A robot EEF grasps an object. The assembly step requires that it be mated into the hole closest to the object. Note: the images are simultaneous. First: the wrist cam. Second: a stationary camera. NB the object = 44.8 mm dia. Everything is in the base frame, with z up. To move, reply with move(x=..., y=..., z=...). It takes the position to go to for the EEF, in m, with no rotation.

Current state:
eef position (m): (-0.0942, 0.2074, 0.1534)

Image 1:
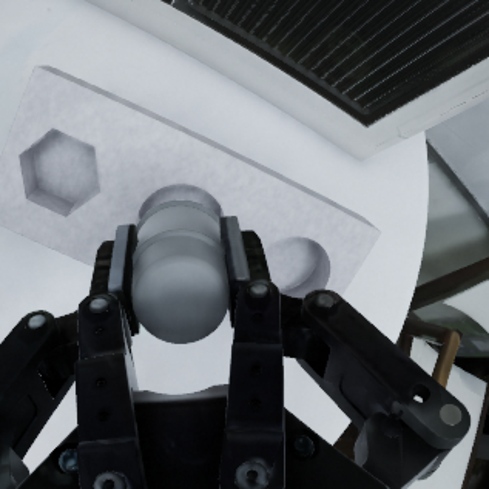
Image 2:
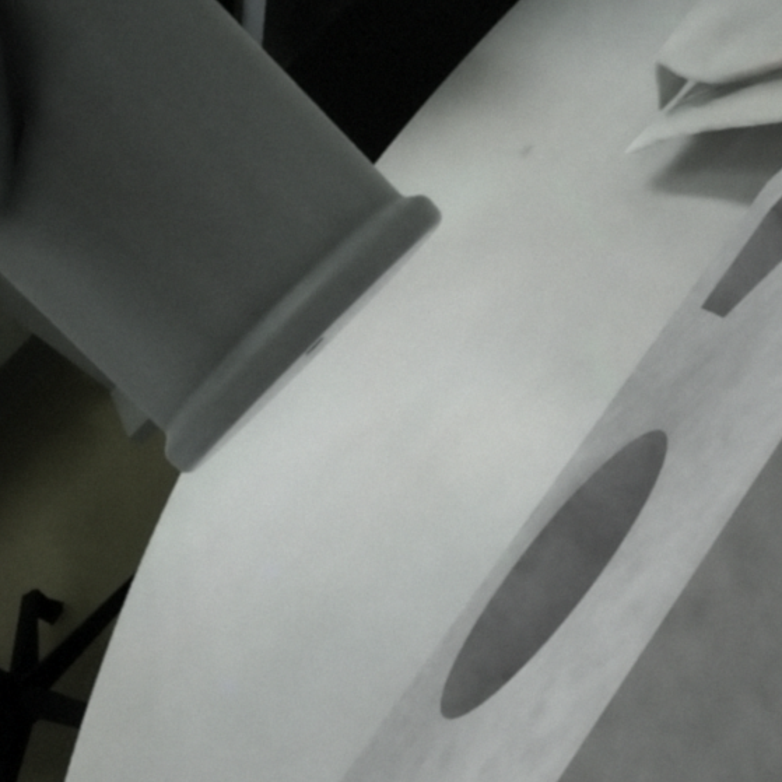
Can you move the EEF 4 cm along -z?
move(x=-0.0942, y=0.2074, z=0.1134)
